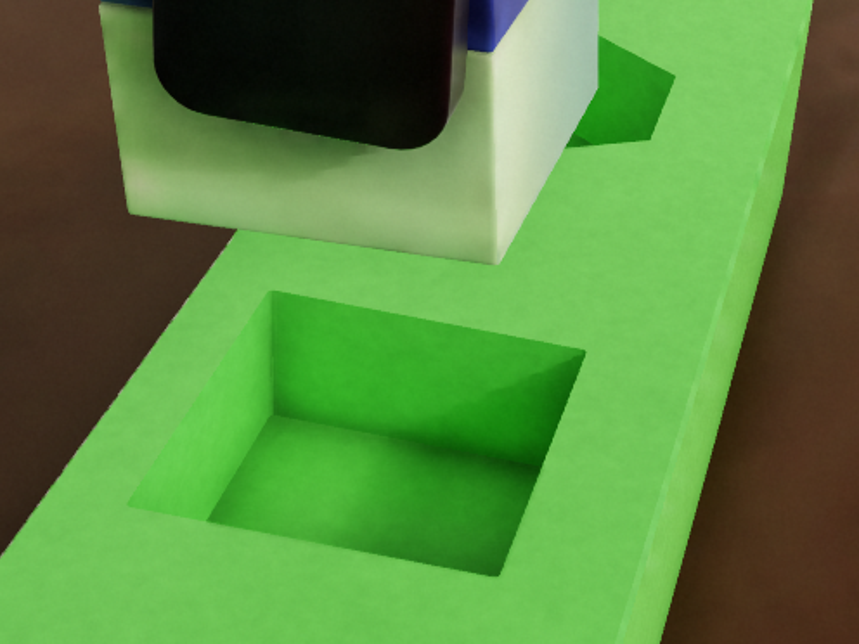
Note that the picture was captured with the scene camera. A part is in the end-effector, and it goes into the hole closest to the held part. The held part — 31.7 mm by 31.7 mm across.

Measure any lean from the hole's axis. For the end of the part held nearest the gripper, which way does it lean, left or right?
left
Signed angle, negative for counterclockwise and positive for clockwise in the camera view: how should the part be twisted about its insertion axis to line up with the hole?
-2°
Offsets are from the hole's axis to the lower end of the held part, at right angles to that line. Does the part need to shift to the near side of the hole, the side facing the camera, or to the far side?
far
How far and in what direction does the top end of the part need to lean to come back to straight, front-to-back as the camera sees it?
2° toward the camera
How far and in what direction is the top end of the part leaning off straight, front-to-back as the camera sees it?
2° away from the camera
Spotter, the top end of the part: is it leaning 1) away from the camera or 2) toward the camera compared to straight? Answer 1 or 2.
1
